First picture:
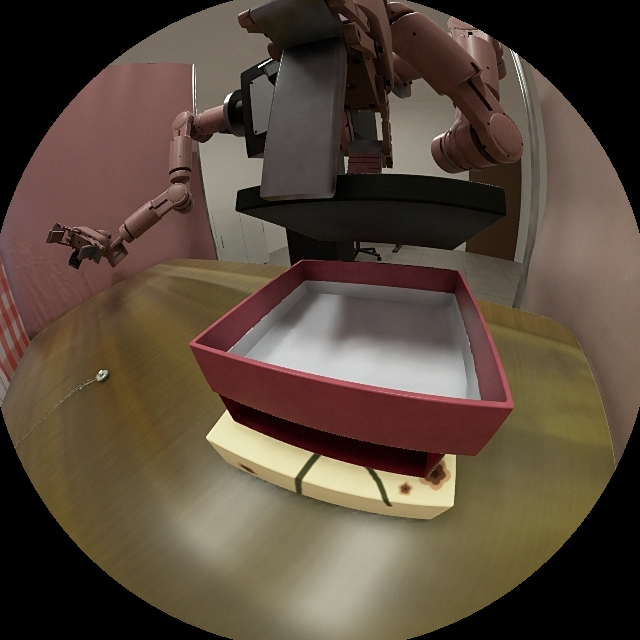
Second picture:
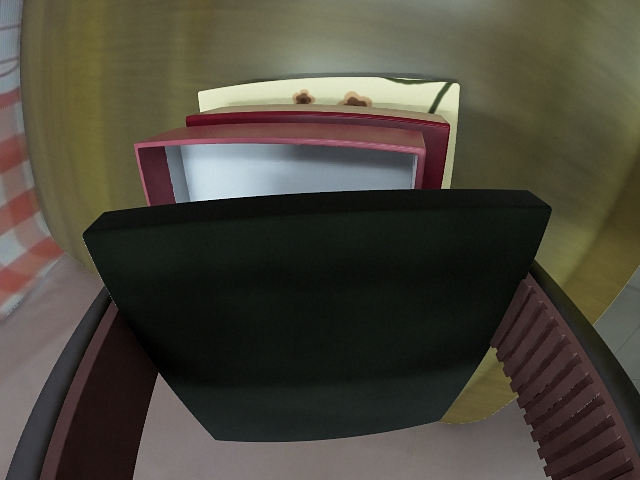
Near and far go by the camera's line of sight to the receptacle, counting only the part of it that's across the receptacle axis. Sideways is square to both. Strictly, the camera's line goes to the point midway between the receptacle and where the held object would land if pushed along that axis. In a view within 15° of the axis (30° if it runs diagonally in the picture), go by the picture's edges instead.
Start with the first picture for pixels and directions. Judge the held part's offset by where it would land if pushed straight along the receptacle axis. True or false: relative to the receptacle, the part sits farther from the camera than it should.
True

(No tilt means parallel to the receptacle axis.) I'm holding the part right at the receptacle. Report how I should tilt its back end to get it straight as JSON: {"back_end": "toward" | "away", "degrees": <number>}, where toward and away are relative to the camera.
{"back_end": "toward", "degrees": 20}

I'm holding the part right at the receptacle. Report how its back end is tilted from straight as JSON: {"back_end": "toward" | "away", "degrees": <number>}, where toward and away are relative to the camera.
{"back_end": "away", "degrees": 20}

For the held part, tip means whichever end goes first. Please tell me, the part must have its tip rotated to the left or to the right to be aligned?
To the right.

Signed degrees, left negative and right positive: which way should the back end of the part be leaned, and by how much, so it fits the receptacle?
-5°

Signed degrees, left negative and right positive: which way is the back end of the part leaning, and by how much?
+5°

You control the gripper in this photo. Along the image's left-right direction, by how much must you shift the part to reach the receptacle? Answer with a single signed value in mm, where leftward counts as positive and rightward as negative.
+5.9 mm

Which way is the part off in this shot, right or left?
It's off to the right.

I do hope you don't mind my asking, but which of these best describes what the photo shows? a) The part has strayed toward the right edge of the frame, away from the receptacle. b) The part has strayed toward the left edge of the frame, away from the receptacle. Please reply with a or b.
a
